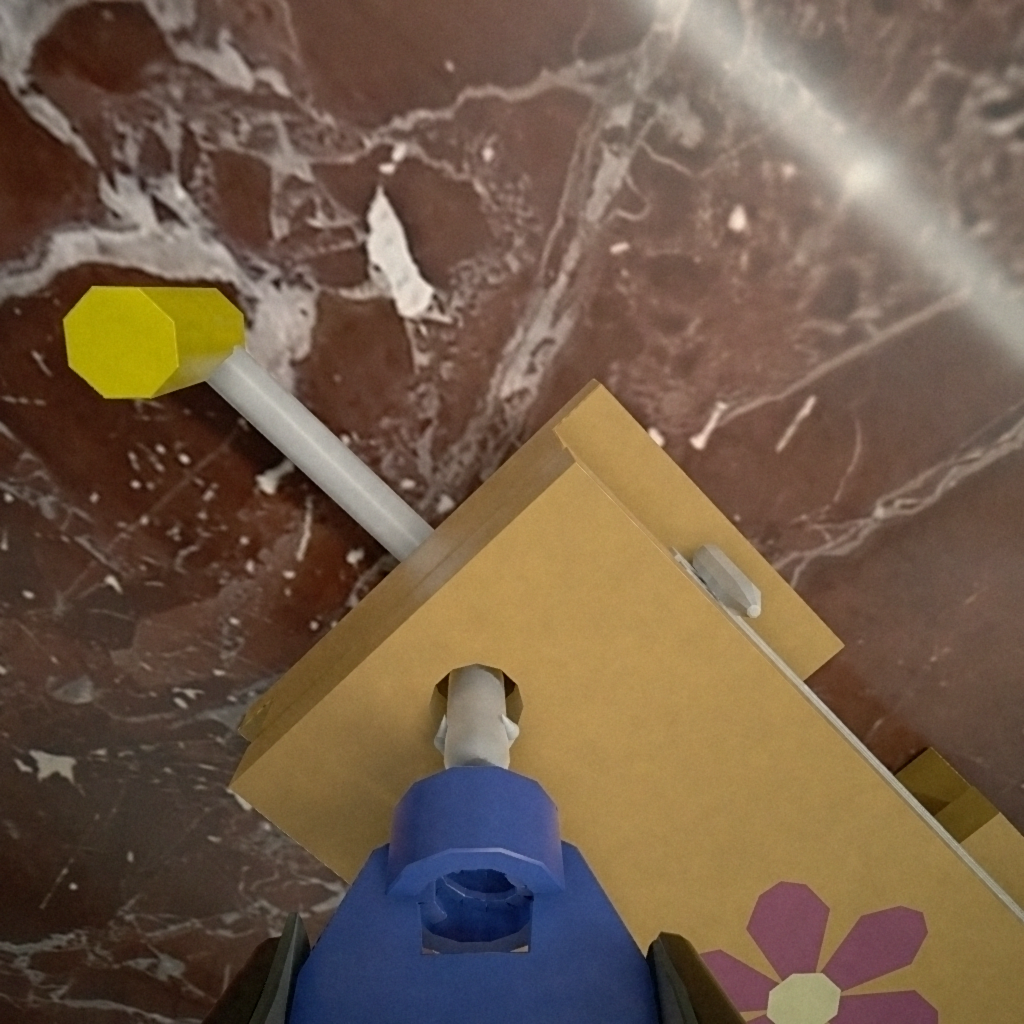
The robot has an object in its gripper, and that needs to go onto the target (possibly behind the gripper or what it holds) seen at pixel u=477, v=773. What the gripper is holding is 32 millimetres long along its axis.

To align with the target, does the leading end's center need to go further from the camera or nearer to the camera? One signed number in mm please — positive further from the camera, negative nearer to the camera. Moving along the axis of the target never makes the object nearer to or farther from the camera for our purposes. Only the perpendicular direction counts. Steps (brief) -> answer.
Leading end at (475, 818), target at (477, 773)
Gap along the axis ≈ 6.3 mm
Pushed straight on, it lands at (475, 790)
Its miss has a component of 16.6 px further from the camera
Scale that way ≈ 6.38 px/mm
Offset = 16.6 / 6.38 = 2.6 mm
=> -2.6
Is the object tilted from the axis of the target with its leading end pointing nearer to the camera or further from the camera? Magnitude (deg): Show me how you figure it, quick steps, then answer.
If it were straight, the object would be seen about 36° from end-on
It's seen about 52° from end-on
Its tail end leans 52 - 36 = 16° further from the camera, so its leading end points nearer to the camera
=> nearer, 16°
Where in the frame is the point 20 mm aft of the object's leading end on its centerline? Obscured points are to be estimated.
(475, 973)
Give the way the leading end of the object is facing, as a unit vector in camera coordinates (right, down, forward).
[-0.03, -0.52, 0.85]
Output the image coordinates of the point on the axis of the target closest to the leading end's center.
(477, 801)
